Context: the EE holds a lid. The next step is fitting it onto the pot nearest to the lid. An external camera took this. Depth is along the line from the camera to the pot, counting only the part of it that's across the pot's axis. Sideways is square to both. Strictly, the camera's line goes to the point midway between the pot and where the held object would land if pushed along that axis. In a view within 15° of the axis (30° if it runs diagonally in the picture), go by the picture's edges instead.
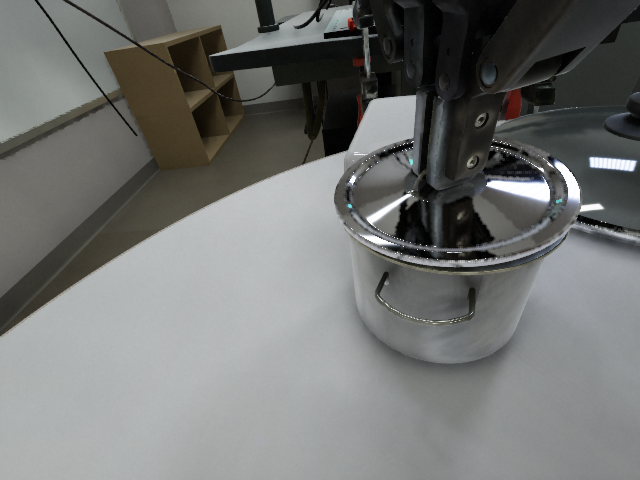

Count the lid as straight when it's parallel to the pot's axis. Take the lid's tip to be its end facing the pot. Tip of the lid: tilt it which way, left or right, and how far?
2.4° to the left

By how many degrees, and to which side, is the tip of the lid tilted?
2.4° to the right

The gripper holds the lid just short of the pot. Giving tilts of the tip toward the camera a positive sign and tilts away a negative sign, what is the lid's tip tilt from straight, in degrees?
-3.6°

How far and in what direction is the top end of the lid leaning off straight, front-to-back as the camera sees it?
3.6° toward the camera
